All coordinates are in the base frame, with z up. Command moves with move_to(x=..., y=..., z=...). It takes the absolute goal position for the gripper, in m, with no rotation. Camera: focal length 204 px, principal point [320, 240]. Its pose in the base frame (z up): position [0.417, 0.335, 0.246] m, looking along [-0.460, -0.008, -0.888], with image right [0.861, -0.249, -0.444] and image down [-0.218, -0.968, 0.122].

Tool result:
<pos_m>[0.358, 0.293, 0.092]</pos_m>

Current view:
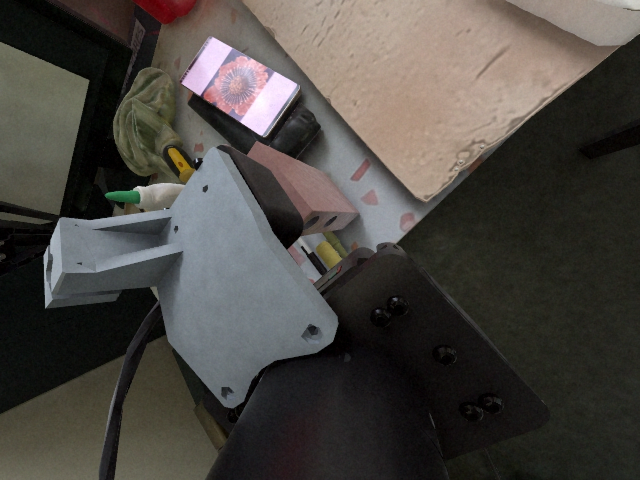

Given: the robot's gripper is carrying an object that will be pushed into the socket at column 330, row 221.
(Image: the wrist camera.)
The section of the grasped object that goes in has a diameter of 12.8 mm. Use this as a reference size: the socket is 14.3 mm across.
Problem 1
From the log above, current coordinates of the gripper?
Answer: [0.358, 0.293, 0.092]
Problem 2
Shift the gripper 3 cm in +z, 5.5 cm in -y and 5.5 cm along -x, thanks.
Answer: move_to(x=0.303, y=0.238, z=0.122)
